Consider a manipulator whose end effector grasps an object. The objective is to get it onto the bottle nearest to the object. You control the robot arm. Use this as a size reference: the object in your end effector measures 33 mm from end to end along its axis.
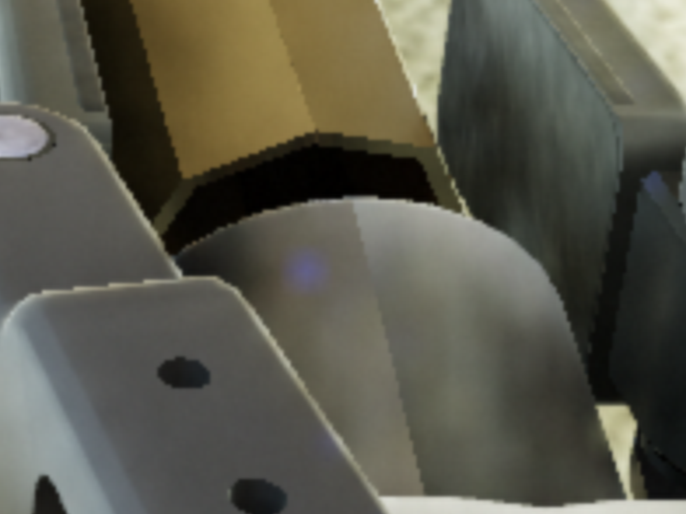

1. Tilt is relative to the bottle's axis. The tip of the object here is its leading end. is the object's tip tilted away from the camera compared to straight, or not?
yes
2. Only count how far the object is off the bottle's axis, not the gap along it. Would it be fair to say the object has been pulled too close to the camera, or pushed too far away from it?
pulled
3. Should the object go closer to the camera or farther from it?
Farther
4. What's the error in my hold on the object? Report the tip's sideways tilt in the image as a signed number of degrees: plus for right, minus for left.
4.8°
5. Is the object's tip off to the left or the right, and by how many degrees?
The right, 4.8°
